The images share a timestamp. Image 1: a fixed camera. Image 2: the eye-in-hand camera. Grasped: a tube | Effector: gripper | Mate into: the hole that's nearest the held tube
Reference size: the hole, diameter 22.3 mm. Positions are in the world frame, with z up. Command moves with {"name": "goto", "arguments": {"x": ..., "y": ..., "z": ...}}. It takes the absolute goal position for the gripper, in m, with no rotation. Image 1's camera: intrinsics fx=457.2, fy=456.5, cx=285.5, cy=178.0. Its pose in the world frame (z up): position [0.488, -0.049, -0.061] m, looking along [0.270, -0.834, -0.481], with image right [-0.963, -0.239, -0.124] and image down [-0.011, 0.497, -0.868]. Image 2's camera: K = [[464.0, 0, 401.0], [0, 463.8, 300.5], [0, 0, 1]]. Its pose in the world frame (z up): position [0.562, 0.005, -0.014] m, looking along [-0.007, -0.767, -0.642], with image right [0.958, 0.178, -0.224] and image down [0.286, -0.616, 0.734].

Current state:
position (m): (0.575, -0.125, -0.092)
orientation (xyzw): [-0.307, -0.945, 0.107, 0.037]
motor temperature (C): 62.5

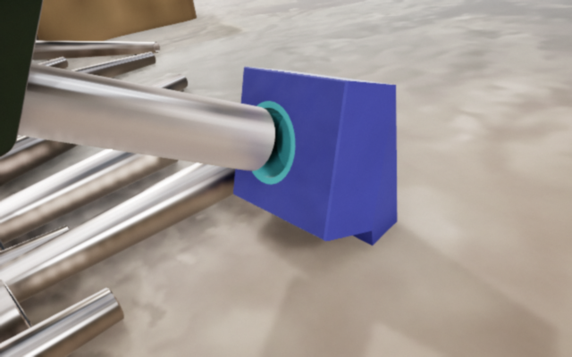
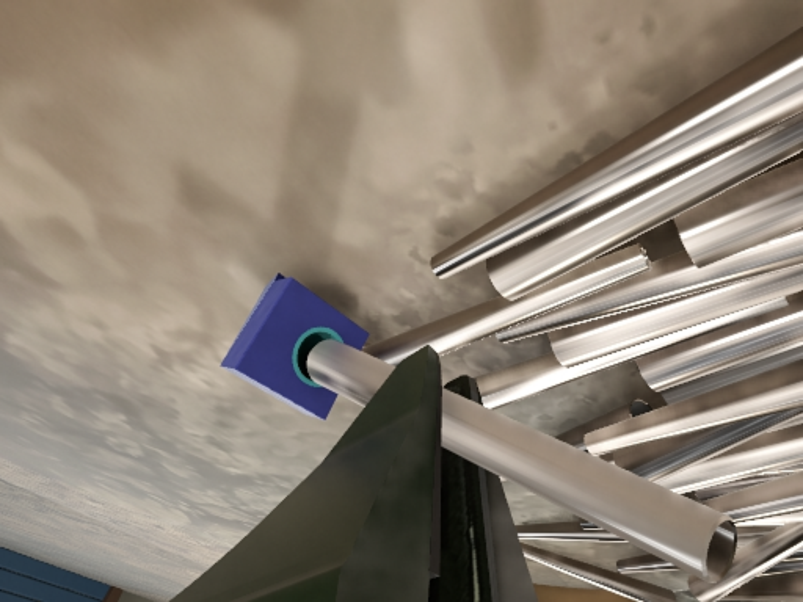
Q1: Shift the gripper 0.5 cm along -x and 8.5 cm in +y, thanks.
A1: {"name": "goto", "arguments": {"x": 0.570, "y": -0.040, "z": -0.092}}
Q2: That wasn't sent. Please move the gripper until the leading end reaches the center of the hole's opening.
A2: {"name": "goto", "arguments": {"x": 0.571, "y": -0.125, "z": -0.093}}
